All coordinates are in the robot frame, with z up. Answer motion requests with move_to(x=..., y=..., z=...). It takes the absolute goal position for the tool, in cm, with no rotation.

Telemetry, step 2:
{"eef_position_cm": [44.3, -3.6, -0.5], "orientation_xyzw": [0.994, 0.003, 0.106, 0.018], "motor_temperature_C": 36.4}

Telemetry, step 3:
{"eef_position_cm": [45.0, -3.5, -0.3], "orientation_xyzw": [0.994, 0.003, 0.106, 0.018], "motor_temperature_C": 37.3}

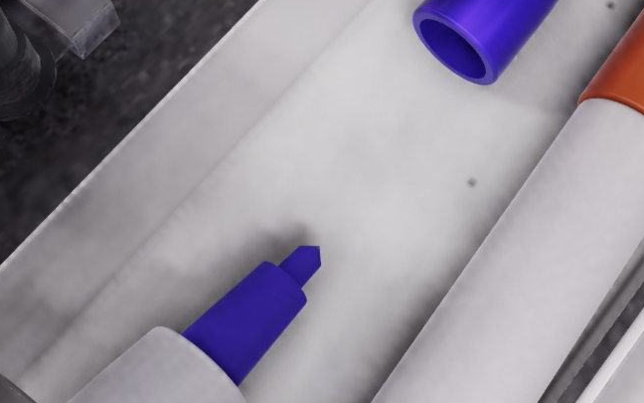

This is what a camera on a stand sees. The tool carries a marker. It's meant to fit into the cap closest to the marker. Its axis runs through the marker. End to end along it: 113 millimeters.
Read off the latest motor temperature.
37.3 C
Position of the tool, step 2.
[44.3, -3.6, -0.5]
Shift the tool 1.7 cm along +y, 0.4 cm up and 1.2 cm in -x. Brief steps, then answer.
Now at [45.0, -3.5, -0.3]
Move by [-1.2, 1.7, 0.4]
x: 45.0 - 1.2 = 43.8
y: -3.5 + 1.7 = -1.8
z: -0.3 + 0.4 = 0.1
Final answer: move_to(x=43.8, y=-1.8, z=0.1)
